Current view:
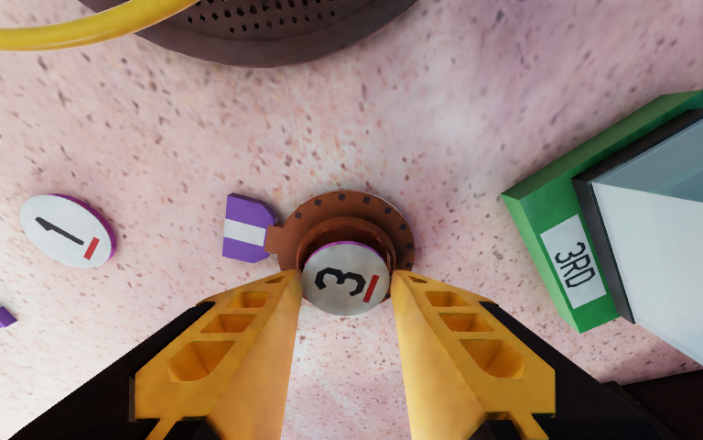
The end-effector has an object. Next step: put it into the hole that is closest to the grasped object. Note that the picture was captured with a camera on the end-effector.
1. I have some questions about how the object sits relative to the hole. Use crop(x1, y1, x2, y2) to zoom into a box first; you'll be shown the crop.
crop(270, 170, 440, 340)
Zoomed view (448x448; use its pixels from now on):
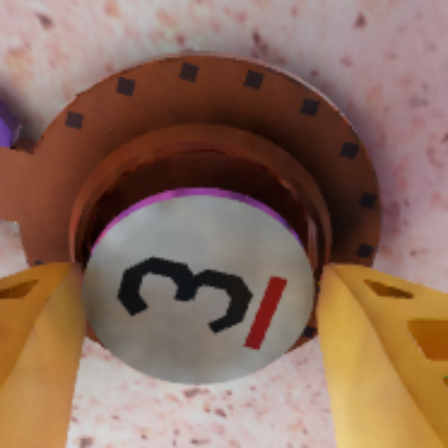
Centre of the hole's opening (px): (200, 256)
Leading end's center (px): (199, 286)
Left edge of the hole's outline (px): (84, 254)
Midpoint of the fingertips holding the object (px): (198, 287)
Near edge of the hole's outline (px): (203, 150)
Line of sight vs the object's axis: 38°
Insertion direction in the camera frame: [-0.01, -0.37, 0.93]
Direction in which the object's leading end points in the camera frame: [-0.02, -0.37, 0.93]
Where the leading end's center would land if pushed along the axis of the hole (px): (199, 269)

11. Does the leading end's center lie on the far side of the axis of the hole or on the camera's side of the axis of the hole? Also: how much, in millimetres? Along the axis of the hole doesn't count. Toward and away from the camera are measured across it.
3 mm to the far side

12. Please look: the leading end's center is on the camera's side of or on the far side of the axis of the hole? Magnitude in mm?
3 mm to the far side

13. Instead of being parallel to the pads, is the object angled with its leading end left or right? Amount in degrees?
Can't tell exactly from this view: somewhere between 16° left and 12° right. I'd look again from closer, or from another side.

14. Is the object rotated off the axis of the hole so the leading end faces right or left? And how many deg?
1° left
